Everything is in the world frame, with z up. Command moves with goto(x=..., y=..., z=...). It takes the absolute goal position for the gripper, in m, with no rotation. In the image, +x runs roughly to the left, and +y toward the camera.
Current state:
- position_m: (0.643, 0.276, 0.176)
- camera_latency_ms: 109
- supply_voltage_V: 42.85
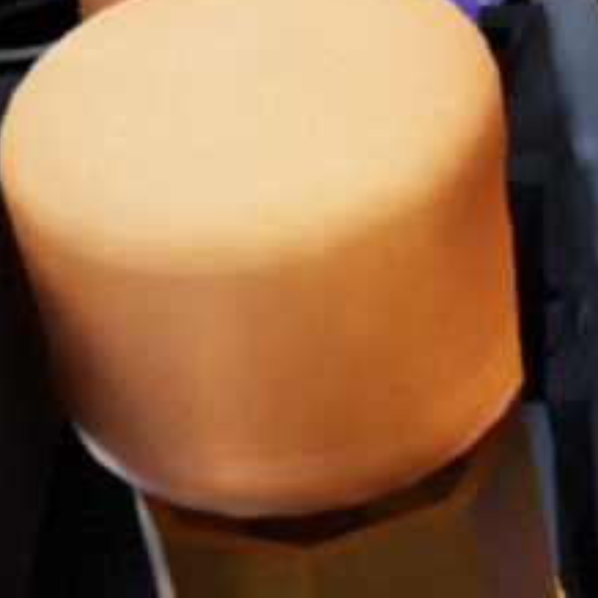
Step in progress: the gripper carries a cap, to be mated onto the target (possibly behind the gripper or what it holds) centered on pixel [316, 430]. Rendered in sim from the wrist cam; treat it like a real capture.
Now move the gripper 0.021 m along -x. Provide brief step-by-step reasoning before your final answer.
Now at (0.643, 0.276, 0.176)
Move by (-0.021, 0.000, 0.000)
x: 0.643 - 0.021 = 0.622
y: 0.276 + 0.000 = 0.276
z: 0.176 + 0.000 = 0.176
Final answer: goto(x=0.622, y=0.276, z=0.176)
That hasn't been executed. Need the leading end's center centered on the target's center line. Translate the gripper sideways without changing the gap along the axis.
goto(x=0.643, y=0.280, z=0.176)
